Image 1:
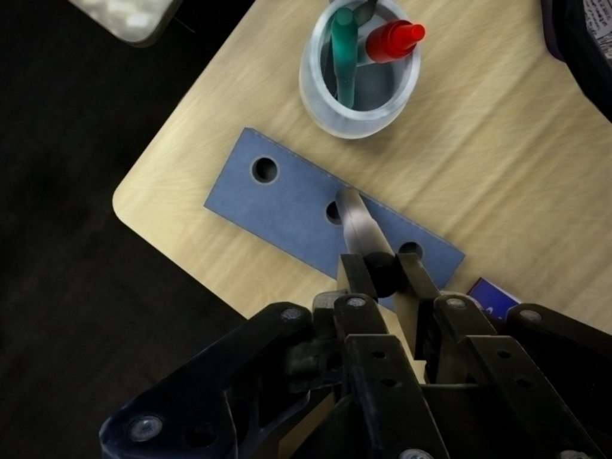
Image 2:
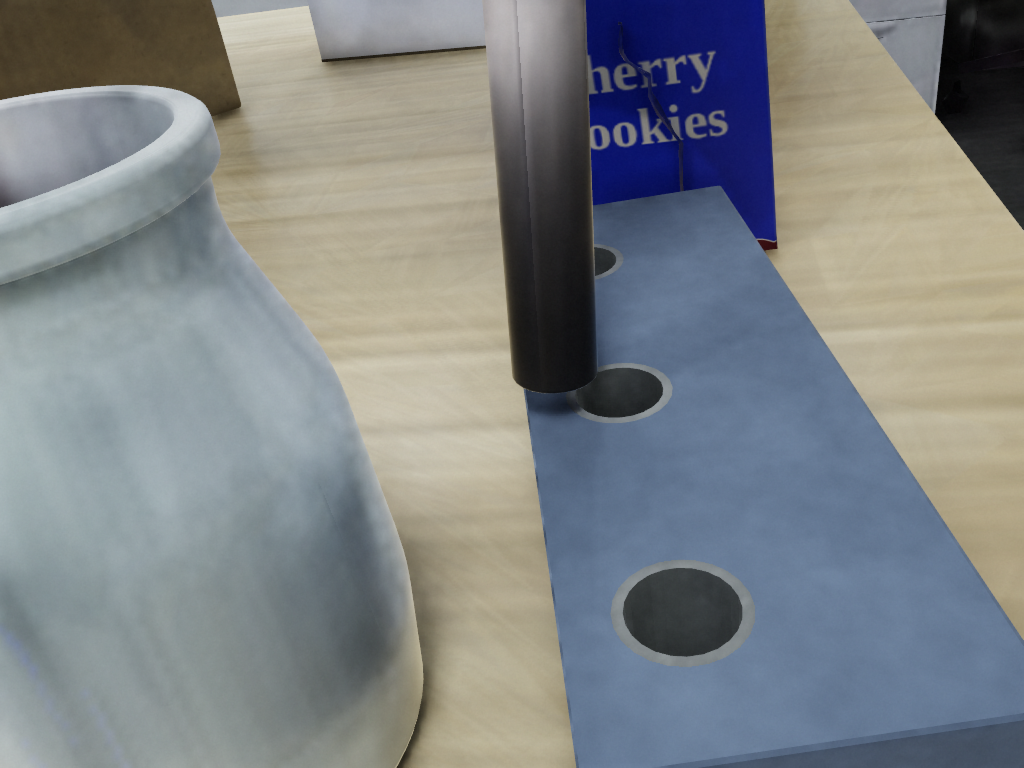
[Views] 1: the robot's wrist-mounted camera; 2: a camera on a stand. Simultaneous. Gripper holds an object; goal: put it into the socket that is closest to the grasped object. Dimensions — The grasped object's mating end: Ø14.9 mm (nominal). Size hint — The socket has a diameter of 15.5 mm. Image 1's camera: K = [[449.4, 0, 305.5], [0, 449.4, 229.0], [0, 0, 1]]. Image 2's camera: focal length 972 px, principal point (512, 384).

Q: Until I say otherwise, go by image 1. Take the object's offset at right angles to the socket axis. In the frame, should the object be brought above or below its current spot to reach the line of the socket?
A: Below
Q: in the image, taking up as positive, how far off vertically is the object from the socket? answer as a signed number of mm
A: +10 mm
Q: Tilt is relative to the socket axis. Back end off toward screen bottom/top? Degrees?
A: Toward screen bottom, 7°
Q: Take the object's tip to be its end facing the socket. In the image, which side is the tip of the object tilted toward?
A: Left
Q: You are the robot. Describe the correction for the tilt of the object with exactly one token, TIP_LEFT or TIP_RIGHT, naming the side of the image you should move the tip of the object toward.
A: TIP_RIGHT
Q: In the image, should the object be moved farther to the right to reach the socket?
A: No
